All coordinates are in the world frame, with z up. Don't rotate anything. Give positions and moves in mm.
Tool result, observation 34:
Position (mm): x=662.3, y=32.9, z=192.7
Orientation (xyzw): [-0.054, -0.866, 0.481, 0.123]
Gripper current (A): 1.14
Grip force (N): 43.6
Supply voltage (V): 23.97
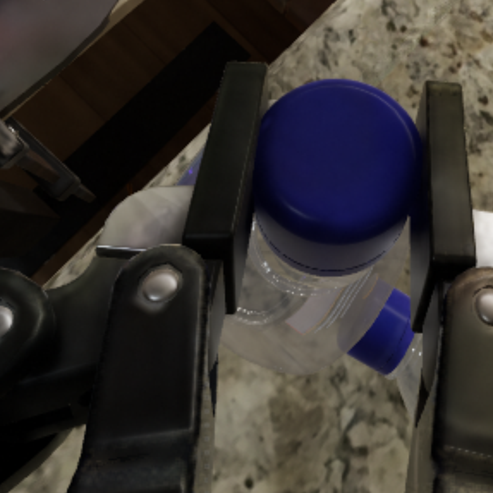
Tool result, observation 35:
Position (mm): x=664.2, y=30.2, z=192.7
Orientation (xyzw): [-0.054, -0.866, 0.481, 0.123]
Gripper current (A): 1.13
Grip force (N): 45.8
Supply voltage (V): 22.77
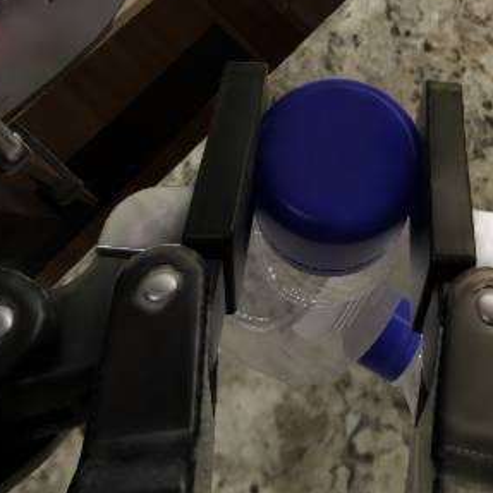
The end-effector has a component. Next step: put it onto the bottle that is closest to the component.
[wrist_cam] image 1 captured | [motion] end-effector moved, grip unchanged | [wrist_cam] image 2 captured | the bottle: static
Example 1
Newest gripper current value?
1.13 A
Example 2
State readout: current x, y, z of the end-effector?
x=664.2, y=30.2, z=192.7
